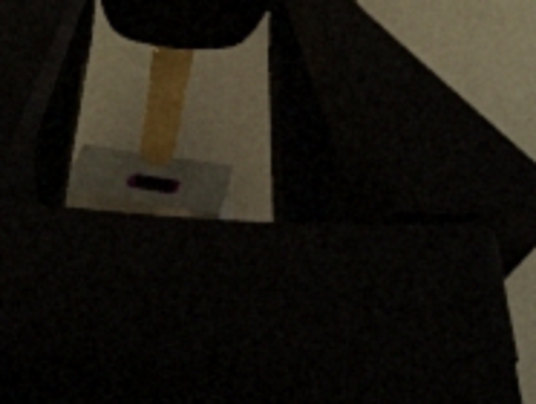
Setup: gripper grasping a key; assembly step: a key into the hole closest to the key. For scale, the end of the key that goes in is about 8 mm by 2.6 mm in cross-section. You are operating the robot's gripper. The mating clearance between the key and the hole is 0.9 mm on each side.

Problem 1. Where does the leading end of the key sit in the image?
x=154, y=163
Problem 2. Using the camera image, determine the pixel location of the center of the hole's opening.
x=153, y=183
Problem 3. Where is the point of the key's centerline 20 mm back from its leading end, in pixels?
x=164, y=103
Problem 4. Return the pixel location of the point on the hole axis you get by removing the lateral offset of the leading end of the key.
x=152, y=157
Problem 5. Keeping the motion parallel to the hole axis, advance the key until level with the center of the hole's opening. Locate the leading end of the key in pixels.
x=155, y=190
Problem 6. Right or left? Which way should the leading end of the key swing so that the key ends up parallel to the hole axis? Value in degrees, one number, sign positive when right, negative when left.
7
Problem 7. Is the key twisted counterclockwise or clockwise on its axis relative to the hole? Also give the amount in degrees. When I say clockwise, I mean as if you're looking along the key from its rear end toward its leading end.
Can't tell exactly from this view: probably between 6° counterclockwise and 37° counterclockwise. A closer look or another angle would help.
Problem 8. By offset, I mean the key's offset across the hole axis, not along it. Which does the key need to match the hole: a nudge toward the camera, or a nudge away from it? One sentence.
It needs a nudge away from the camera.
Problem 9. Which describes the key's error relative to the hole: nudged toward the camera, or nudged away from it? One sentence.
It's nudged toward the camera.
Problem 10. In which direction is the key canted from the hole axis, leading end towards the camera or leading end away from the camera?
away
